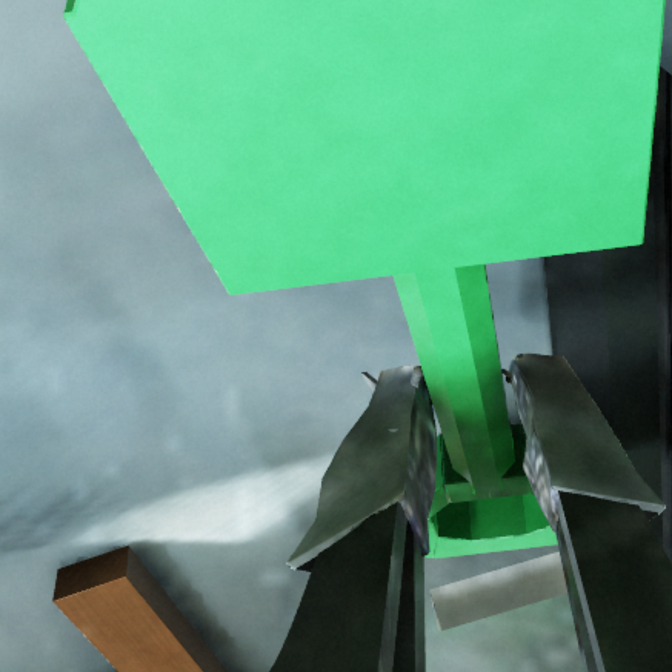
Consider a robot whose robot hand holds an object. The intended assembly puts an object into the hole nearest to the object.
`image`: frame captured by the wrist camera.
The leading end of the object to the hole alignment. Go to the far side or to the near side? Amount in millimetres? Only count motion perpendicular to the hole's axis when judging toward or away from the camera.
1.8 mm to the far side
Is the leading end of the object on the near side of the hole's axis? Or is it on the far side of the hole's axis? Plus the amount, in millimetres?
1.8 mm to the near side
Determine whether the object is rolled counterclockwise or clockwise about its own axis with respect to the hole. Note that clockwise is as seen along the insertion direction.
clockwise
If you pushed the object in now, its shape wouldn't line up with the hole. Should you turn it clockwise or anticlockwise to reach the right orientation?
Turn it anticlockwise.
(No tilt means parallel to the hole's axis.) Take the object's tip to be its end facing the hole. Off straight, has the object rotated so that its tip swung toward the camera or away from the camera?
Away from the camera
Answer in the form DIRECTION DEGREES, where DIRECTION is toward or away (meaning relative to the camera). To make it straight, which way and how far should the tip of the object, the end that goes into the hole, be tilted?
toward 18.7
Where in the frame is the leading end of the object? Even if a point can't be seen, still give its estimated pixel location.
(500, 528)
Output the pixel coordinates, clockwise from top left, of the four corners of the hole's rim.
(429, 590), (583, 544), (599, 583), (438, 631)
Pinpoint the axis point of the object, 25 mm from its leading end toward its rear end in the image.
(491, 488)
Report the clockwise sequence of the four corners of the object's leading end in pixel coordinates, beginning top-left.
(424, 514), (571, 497), (578, 542), (427, 559)
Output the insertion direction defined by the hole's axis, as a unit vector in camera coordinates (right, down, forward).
[0.13, 0.77, 0.62]
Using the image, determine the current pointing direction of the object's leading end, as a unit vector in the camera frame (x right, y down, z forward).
[0.09, 0.53, 0.84]
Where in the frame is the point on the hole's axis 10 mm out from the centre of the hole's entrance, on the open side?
(508, 563)
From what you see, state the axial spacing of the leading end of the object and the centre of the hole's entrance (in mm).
26.1
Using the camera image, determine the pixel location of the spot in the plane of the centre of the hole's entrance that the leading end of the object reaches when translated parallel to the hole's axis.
(513, 593)
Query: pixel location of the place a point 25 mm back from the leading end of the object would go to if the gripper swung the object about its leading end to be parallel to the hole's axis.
(486, 455)
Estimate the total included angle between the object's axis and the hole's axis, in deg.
18.7
